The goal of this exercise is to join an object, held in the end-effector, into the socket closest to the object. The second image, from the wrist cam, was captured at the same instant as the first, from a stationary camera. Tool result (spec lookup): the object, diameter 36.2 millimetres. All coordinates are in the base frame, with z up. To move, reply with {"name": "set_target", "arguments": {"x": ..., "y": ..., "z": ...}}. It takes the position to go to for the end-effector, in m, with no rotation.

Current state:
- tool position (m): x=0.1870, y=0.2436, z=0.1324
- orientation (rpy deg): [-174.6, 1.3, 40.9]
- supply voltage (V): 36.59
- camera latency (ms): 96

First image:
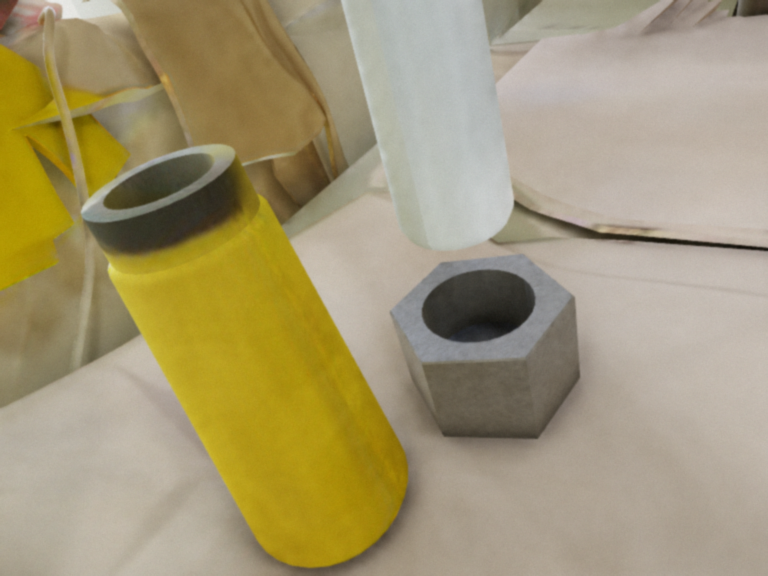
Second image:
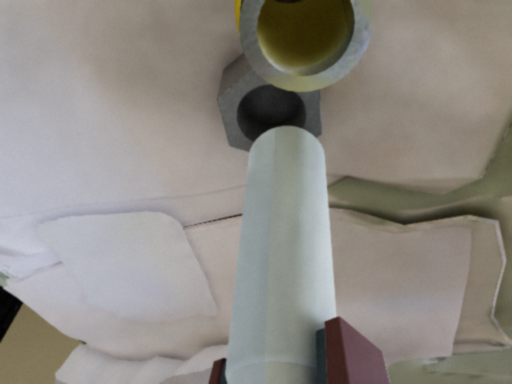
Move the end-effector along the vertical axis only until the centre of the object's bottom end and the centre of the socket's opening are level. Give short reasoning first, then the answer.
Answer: Now at x=0.1870, y=0.2436, z=0.1324
Move by x=0.0000, y=0.0000, z=-0.0280
x: 0.1870 + 0.0000 = 0.1870
y: 0.2436 + 0.0000 = 0.2436
z: 0.1324 - 0.0280 = 0.1044
Answer: {"name": "set_target", "arguments": {"x": 0.1870, "y": 0.2436, "z": 0.1044}}
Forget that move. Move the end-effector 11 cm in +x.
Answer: {"name": "set_target", "arguments": {"x": 0.2970, "y": 0.2436, "z": 0.1324}}
